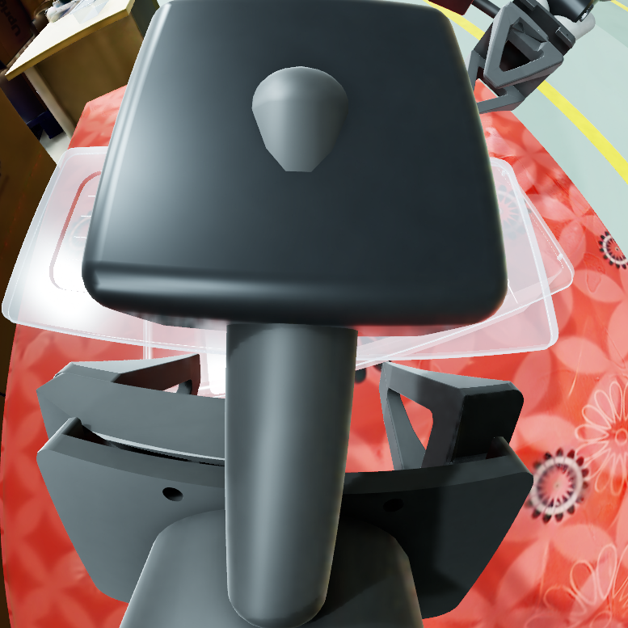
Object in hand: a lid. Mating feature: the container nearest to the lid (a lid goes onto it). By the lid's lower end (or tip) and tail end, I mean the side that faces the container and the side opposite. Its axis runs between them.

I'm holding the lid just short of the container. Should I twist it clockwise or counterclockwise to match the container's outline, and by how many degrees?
Counterclockwise, 13.7 degrees.
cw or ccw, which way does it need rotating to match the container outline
ccw
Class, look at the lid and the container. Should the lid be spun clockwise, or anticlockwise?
anticlockwise
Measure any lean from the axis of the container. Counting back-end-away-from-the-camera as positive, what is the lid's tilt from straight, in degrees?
-8.1 degrees
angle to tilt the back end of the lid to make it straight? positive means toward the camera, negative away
-8.1°
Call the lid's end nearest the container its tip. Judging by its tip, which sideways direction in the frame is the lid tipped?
Left
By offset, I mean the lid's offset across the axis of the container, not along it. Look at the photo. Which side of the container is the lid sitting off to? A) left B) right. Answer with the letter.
A
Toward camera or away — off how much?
3 mm toward the camera.
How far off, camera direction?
3 mm too close to the camera.
